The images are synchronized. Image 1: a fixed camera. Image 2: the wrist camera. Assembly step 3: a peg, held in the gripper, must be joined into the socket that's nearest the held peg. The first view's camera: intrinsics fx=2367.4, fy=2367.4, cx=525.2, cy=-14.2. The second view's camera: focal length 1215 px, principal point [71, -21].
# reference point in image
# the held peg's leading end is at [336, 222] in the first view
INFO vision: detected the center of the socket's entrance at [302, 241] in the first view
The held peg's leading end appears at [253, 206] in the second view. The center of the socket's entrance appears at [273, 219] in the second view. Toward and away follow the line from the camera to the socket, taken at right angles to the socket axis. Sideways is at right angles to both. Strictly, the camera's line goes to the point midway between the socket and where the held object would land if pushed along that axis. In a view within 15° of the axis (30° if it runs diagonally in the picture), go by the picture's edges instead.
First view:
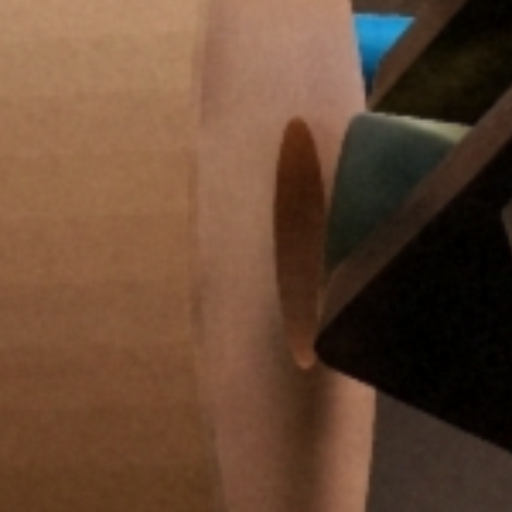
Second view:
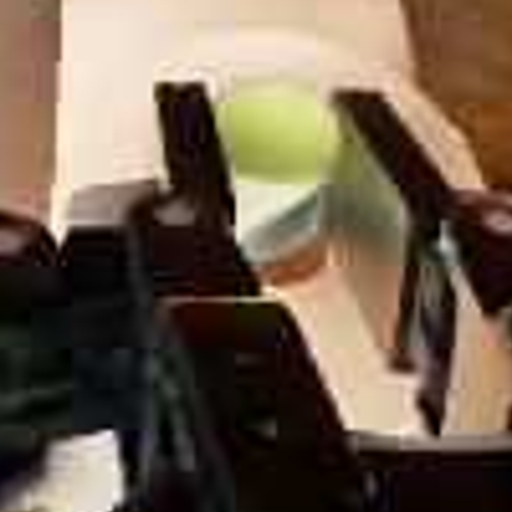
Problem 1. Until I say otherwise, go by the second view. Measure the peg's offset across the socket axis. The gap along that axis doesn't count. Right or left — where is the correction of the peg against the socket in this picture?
Right

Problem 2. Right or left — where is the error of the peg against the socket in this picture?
Left

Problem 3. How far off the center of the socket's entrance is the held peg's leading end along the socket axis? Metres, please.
0.002 m

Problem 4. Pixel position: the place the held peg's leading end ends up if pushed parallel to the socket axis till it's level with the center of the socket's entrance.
[251, 212]

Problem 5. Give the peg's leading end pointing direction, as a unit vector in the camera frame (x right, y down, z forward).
[-0.05, 0.70, 0.71]

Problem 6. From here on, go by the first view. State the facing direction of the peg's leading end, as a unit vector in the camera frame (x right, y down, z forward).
[-0.99, -0.14, 0.03]

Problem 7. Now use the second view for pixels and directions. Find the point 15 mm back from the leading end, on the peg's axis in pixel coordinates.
[270, 144]

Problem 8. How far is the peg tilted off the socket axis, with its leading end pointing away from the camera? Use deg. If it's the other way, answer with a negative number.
-12

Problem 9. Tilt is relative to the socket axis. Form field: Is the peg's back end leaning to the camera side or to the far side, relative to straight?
The back end leans 12° to the far side.

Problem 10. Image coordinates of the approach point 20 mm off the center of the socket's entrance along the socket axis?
[292, 163]

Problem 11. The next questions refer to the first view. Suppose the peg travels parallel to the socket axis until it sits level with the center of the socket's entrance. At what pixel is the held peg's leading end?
[309, 223]

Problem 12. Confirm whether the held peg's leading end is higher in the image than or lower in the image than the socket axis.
Higher

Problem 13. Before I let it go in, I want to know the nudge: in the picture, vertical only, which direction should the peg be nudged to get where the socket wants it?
Down
